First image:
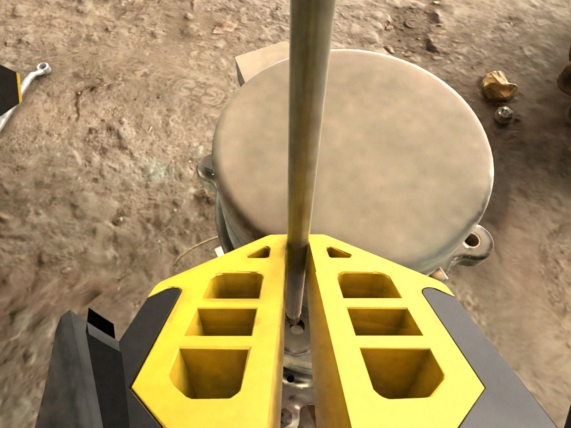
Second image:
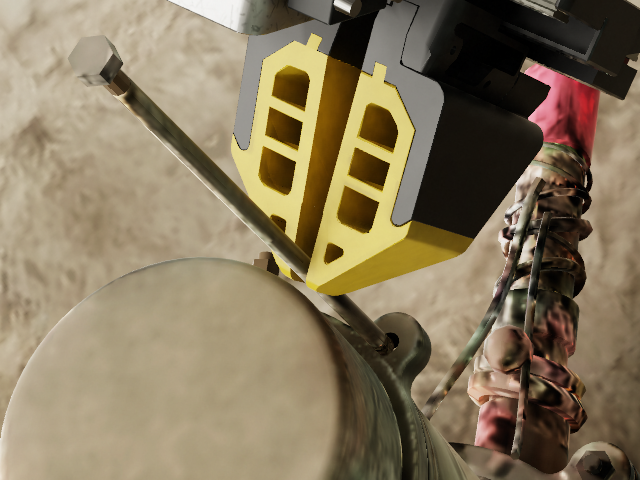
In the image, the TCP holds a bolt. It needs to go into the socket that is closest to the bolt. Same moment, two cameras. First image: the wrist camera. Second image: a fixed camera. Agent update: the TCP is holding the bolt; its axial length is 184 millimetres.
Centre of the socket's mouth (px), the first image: (297, 326)
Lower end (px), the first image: (293, 318)
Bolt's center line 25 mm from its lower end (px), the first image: (294, 295)
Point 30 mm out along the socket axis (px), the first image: (299, 304)
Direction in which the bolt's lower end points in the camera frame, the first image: [0.00, 0.52, 0.85]
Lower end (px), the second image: (385, 347)
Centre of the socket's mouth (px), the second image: (389, 342)
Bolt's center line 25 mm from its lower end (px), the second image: (354, 316)
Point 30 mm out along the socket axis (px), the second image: (354, 300)
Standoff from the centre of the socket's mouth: 0.003 m
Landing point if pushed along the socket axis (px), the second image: (389, 351)
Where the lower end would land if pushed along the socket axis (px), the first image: (292, 320)

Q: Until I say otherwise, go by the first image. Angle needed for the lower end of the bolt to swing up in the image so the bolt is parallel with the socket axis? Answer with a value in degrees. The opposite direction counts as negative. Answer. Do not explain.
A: 3

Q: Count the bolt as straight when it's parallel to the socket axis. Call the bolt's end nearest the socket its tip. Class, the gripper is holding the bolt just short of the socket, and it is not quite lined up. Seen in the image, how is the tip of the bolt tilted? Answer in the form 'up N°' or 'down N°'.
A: down 3°

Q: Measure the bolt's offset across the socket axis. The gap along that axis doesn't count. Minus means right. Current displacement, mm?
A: 2 mm

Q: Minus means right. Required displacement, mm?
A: -2 mm

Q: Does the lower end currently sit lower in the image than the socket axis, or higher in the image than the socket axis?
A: Higher

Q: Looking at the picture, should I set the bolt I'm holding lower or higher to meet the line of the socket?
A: lower
